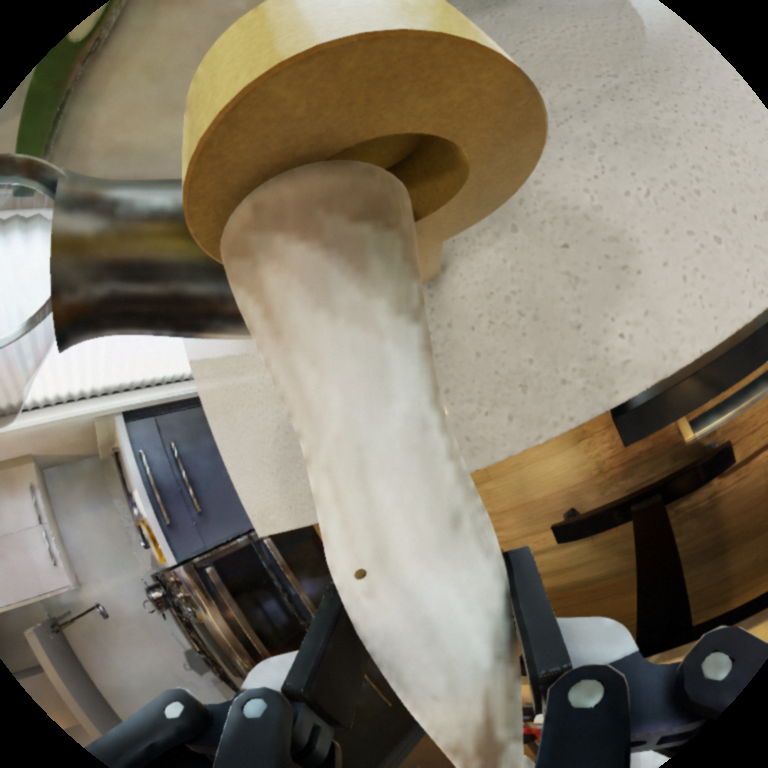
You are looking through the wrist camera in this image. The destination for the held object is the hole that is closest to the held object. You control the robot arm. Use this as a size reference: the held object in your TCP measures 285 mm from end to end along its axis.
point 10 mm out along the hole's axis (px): (390, 227)
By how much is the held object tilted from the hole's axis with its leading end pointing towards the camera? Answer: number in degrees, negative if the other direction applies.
2
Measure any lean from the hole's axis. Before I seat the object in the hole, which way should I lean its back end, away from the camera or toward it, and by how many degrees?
Toward the camera, by 2 degrees.
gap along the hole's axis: 1.8 mm
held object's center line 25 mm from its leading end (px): (335, 302)
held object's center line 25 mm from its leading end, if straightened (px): (333, 301)
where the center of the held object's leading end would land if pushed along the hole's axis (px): (306, 206)
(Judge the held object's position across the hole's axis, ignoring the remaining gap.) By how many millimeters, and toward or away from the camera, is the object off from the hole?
6.3 mm toward the camera.
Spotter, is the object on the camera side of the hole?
Yes
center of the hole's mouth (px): (378, 196)
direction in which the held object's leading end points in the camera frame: [-0.30, -0.95, 0.00]
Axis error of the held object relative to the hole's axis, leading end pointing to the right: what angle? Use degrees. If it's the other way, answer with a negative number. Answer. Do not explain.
0
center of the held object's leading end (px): (308, 211)
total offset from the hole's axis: 19.2 mm
